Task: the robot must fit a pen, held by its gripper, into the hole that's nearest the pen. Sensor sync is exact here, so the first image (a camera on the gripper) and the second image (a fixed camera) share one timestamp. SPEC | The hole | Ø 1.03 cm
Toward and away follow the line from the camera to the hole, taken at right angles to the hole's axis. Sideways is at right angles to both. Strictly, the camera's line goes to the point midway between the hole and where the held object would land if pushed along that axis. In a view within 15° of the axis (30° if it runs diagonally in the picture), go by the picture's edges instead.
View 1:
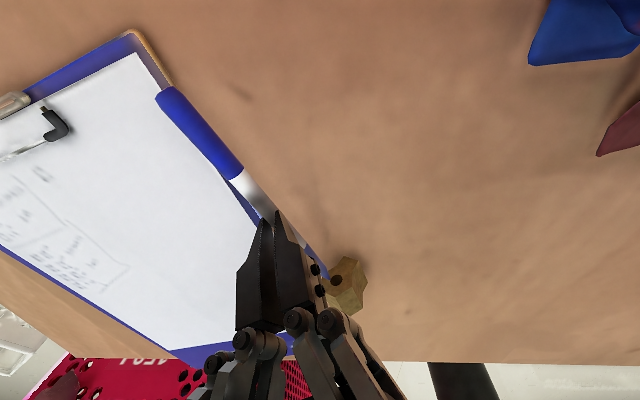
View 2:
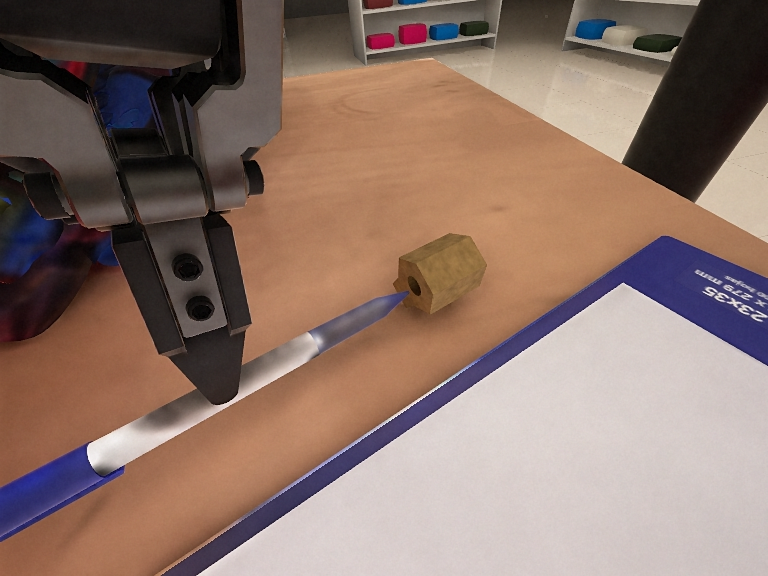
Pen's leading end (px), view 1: (329, 279)
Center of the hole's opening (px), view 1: (336, 280)
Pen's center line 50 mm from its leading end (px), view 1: (298, 243)
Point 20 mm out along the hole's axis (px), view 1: (327, 264)
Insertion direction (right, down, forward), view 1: [0.36, 0.76, 0.55]
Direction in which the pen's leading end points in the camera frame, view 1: [0.44, 0.66, 0.61]
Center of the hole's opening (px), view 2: (414, 285)
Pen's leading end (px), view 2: (408, 292)
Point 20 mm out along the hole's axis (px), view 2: (377, 305)
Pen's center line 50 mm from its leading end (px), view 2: (306, 346)
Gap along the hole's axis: 5.7 mm
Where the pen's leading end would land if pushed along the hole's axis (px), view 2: (418, 286)
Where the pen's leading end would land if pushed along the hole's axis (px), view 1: (332, 283)

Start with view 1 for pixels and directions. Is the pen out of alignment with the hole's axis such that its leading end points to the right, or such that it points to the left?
Right

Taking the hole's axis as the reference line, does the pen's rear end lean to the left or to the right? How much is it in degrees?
Left, 7°

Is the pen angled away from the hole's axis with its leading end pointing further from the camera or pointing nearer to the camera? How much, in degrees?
Further, 4°

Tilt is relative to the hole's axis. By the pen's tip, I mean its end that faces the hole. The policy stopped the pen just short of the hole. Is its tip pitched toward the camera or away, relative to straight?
Its tip is pitched away from the camera.

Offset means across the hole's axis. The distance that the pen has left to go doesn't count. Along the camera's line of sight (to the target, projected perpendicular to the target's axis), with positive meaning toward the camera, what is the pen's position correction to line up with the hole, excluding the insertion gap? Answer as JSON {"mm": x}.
{"mm": -0.8}

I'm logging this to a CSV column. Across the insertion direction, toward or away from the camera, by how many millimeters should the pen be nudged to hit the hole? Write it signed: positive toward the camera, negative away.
-0.8
